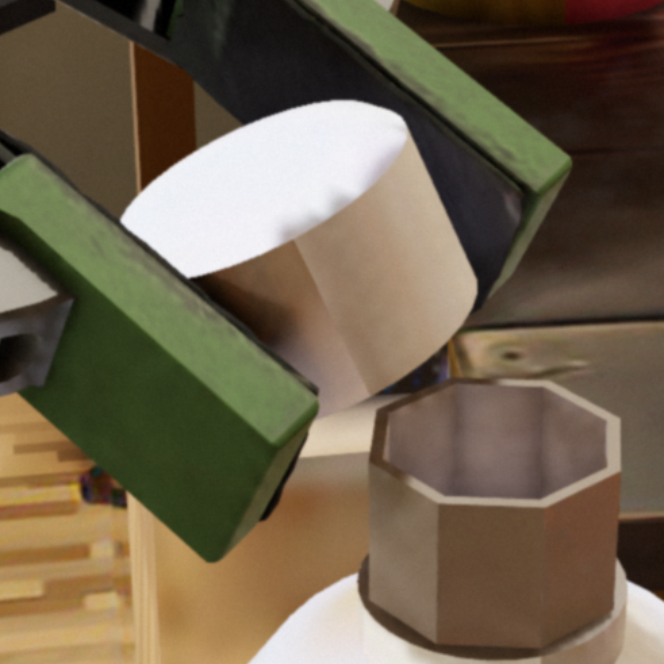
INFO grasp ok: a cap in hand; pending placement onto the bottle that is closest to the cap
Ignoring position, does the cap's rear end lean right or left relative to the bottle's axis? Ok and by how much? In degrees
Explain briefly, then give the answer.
Lower end at (330, 343)
20 mm back along its center line: (249, 178)
If it were straight, that would be at (328, 166)
The difference has a component of 79.5 px left
At about 10.01 px/mm, that's 79.5 / 10.01 = 7.9 mm
Its rear end leans asin(7.9 / 20) = 23° that way, so its lower end points right
=> Left, 23°
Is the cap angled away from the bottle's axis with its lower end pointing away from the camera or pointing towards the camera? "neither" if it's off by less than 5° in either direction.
neither
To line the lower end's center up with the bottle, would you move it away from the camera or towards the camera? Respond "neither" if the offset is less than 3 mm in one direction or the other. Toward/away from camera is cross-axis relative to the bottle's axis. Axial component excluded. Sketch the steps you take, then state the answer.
Lower end at (330, 343), bottle at (495, 439)
Gap along the axis ≈ 8.3 mm
Pushed straight on, it lands at (331, 412)
Its miss has a component of 25.8 px away from the camera
Scale that way ≈ 4.85 px/mm
Offset = 25.8 / 4.85 = 5.3 mm
=> Towards
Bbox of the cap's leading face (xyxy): [185, 255, 476, 436]
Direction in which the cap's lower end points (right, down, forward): [0.39, 0.81, 0.43]
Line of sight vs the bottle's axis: 59°
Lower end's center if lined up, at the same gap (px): (497, 369)
